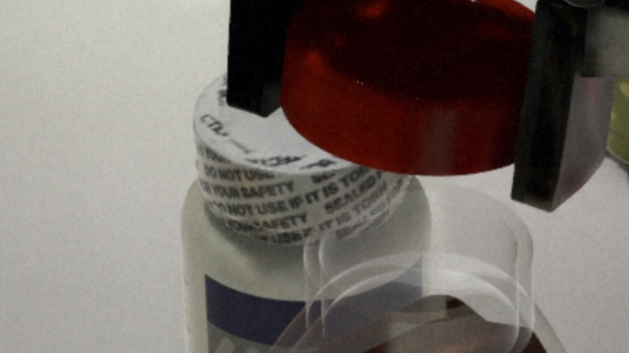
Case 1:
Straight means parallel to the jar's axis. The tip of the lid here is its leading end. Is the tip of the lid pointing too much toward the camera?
Yes
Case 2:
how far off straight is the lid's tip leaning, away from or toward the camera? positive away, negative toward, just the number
-7°
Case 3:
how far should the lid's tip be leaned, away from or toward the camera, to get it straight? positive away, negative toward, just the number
+7°
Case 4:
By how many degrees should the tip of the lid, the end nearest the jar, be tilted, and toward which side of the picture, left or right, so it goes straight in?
7° to the right
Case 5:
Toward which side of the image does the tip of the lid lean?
Left
